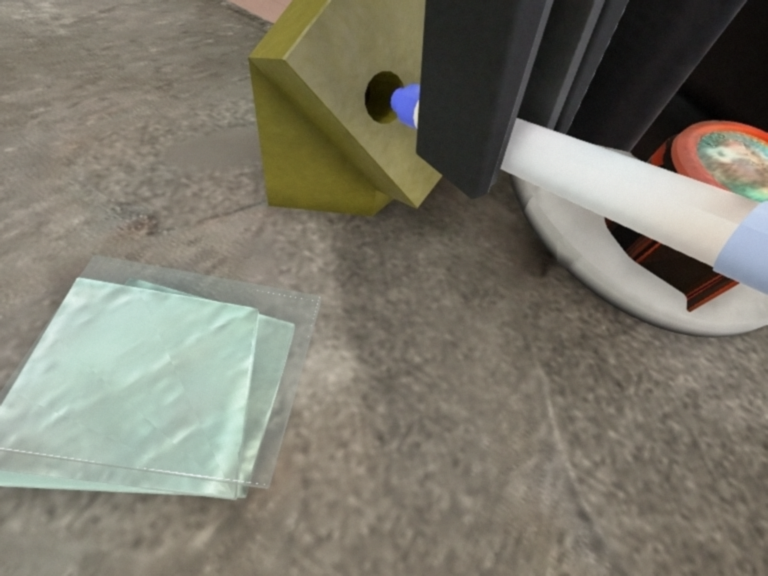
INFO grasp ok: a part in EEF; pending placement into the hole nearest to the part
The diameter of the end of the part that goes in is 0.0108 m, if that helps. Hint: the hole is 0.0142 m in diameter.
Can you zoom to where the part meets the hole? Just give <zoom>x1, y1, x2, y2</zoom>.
<zoom>360, 40, 460, 140</zoom>
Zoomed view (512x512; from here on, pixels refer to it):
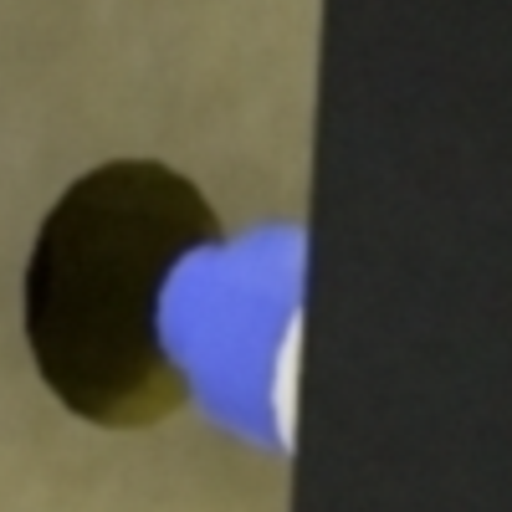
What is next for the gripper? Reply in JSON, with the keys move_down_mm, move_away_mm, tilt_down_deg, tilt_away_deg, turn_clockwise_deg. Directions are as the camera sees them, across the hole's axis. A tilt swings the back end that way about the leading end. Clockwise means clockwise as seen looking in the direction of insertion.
{"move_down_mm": 0.1, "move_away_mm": 0.0, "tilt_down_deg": -8, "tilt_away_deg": -3, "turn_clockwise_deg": 0}
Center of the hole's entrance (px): [130, 297]
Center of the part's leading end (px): [205, 308]
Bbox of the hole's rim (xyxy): [25, 159, 231, 429]
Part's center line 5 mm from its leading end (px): [260, 330]
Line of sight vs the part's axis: 40°
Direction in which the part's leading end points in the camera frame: [-0.57, -0.52, 0.63]
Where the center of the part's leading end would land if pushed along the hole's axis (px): [131, 296]
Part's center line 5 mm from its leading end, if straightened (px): [258, 316]
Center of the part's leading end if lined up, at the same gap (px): [204, 309]
